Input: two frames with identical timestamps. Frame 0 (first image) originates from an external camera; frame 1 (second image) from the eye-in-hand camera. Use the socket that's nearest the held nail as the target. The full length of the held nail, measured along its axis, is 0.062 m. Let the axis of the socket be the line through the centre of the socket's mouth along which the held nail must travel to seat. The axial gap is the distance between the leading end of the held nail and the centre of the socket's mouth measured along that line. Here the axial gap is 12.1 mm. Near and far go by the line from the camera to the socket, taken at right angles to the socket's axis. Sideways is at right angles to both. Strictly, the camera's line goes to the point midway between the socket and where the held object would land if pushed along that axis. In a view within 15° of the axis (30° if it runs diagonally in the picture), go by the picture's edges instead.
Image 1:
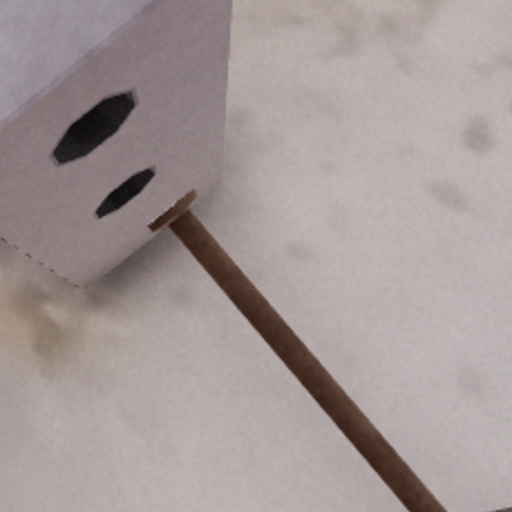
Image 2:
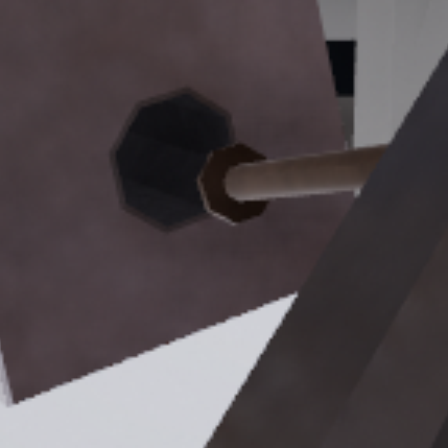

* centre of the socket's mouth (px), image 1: (94, 128)
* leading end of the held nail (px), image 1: (169, 207)
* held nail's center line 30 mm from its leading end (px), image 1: (368, 441)
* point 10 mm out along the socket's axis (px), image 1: (152, 195)
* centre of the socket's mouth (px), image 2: (176, 159)
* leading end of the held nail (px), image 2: (234, 183)
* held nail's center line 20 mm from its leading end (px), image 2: (344, 170)
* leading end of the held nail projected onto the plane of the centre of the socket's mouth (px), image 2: (170, 161)
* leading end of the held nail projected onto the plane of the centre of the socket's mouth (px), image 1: (99, 125)
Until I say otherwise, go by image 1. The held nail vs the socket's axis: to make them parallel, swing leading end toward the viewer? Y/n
no
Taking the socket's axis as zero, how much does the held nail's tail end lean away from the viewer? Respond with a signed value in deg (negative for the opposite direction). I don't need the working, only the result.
13
